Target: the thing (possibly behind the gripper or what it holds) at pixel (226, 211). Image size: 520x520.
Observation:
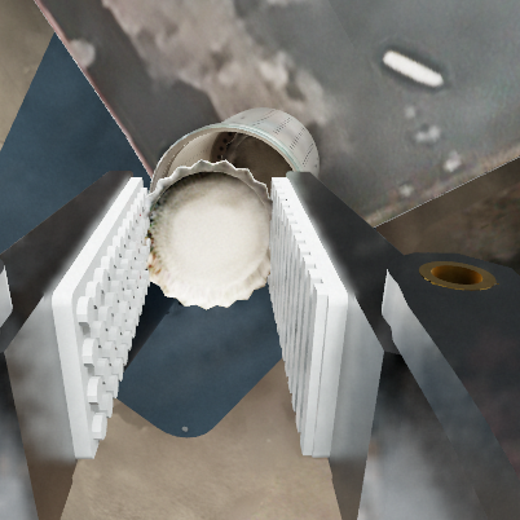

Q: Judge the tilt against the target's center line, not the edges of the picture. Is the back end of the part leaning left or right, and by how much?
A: Right, 14°

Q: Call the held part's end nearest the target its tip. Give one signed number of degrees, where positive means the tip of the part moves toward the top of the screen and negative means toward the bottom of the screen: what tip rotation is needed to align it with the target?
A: 4

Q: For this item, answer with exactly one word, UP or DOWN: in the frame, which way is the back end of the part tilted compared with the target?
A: UP
